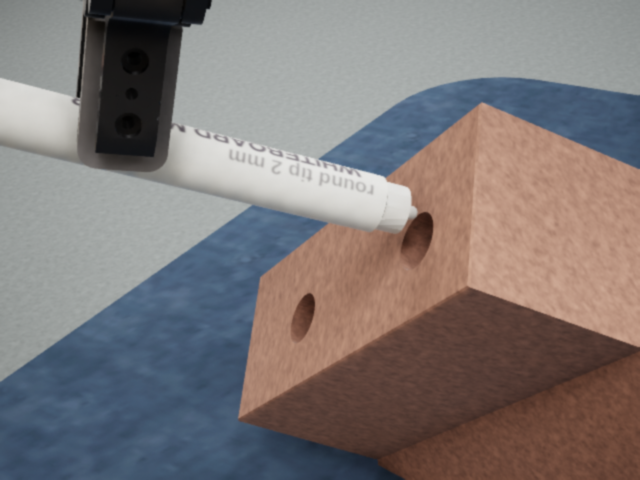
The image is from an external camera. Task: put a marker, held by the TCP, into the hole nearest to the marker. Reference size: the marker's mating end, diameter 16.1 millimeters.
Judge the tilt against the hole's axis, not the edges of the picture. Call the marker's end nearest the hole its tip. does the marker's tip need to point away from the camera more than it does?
yes
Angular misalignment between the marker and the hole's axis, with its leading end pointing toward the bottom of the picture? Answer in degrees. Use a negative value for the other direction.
-6
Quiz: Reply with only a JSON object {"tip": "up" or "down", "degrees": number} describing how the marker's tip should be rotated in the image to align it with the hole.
{"tip": "down", "degrees": 6}
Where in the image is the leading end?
(416, 214)
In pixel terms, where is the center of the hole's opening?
(416, 240)
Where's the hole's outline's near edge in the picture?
(429, 246)
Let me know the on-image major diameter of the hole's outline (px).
61
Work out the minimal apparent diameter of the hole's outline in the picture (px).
27
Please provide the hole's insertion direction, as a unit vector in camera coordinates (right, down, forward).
[0.88, 0.31, 0.37]
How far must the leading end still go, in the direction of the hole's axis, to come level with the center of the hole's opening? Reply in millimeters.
3 mm
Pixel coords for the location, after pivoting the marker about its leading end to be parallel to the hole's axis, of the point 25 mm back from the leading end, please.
(339, 185)
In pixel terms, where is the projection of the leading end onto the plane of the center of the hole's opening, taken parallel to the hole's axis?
(425, 217)
